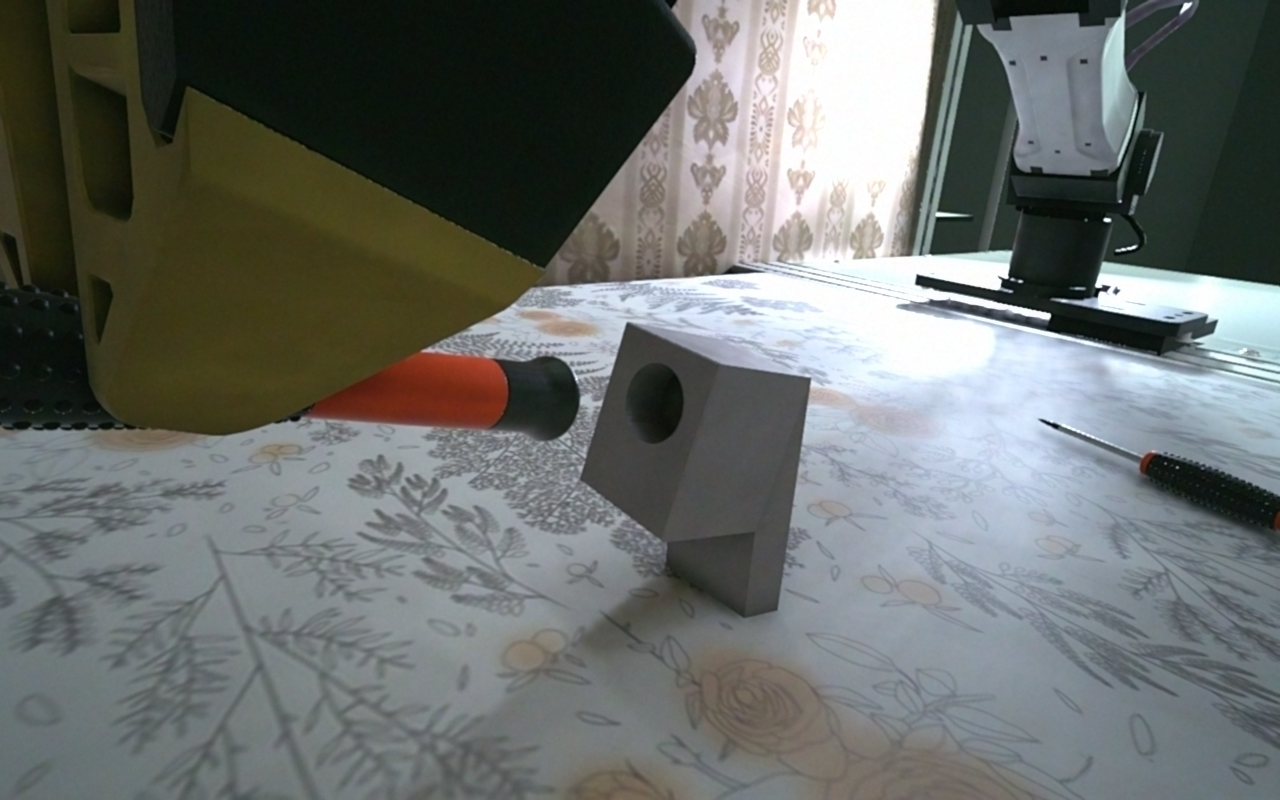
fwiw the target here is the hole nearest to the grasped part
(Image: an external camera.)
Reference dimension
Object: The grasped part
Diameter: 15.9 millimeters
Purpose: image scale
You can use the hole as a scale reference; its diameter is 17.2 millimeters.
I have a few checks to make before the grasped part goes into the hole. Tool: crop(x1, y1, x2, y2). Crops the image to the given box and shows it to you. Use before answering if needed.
crop(280, 120, 820, 660)
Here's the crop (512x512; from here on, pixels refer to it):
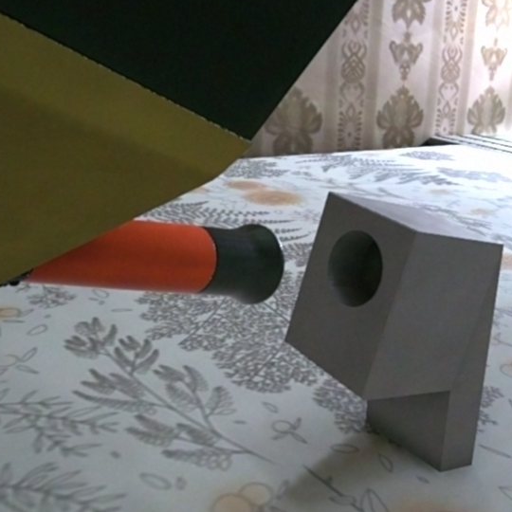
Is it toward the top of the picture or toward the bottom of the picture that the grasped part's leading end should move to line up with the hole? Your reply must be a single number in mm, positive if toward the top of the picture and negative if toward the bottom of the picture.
0.7
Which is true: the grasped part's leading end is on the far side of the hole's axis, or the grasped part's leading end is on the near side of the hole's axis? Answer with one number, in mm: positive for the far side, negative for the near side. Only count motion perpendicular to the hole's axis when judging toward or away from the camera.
0.5
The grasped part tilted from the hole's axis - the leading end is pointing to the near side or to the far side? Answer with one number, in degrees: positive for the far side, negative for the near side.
11.1
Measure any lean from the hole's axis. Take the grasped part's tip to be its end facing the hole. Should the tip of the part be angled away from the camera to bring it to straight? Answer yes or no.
no
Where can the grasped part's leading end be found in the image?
(257, 264)
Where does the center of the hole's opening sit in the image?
(354, 268)
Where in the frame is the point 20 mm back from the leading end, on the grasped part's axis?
(178, 258)
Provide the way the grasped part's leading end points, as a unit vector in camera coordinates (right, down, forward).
[0.57, 0.05, 0.82]
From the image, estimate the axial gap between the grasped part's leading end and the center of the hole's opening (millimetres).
26.4
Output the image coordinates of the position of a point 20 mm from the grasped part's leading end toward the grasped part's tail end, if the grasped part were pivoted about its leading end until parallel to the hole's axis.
(165, 257)
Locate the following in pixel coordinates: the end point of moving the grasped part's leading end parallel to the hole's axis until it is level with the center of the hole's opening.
(352, 271)
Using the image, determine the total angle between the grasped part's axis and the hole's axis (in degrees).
11.1
